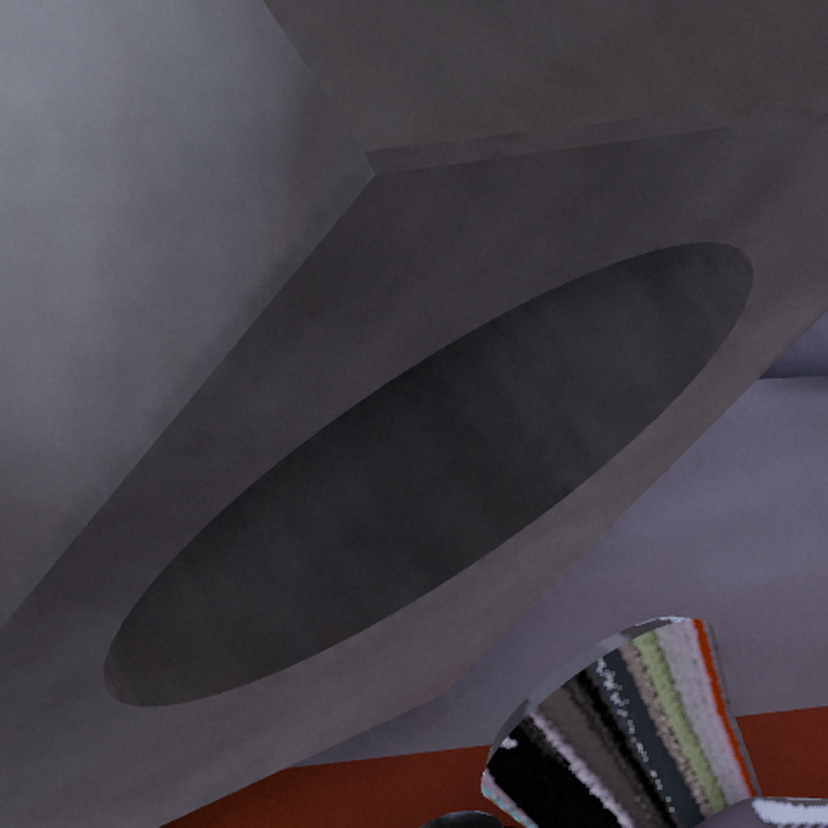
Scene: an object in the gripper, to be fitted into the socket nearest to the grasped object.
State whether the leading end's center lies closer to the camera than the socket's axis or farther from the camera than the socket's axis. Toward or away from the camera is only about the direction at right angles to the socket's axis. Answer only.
Farther

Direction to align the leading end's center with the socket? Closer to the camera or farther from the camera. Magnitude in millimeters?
Closer, 2 mm

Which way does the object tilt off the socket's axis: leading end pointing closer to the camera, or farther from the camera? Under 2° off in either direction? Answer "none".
Farther

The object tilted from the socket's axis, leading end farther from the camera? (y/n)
Yes

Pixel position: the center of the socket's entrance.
(454, 476)

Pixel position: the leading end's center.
(590, 693)

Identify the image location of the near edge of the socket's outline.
(392, 379)

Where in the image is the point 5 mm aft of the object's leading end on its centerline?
(646, 781)

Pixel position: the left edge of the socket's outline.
(121, 702)

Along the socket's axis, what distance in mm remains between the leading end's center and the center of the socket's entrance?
12 mm

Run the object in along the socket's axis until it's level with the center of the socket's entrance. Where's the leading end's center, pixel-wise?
(458, 486)

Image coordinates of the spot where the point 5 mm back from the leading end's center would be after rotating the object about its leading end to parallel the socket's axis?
(648, 783)
